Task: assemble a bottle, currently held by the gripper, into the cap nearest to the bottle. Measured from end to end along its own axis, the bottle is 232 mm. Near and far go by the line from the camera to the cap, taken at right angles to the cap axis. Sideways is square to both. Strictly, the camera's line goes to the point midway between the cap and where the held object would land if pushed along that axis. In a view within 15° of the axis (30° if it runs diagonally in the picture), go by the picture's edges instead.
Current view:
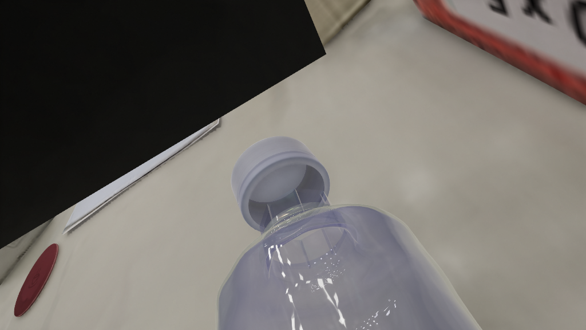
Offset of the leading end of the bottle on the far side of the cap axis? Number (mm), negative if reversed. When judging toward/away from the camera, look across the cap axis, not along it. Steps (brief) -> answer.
Leading end at [297, 217], cap at [287, 197]
Gap along the axis ≈ 2.9 mm
Pushed straight in, it lands at [294, 211]
Its miss has a component of 15.1 px farther from the camera
Scale that way ≈ 2.15 px/mm
Offset = 15.1 / 2.15 = 7.0 mm
Answer: 7.0
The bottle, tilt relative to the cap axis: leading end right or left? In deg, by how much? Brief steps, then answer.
Leading end at [297, 217]
20 mm back along its center line: [315, 266]
If it were straight, that would be at [325, 262]
The difference has a component of 10.7 px left
At about 3.57 px/mm, that's 10.7 / 3.57 = 3.0 mm
Its tail end leans asin(3.0 / 20) = 9° that way, so its leading end points right
Answer: right, 9°
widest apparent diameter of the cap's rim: 82 px
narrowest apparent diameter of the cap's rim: 59 px
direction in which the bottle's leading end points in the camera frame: [-0.24, -0.58, 0.78]
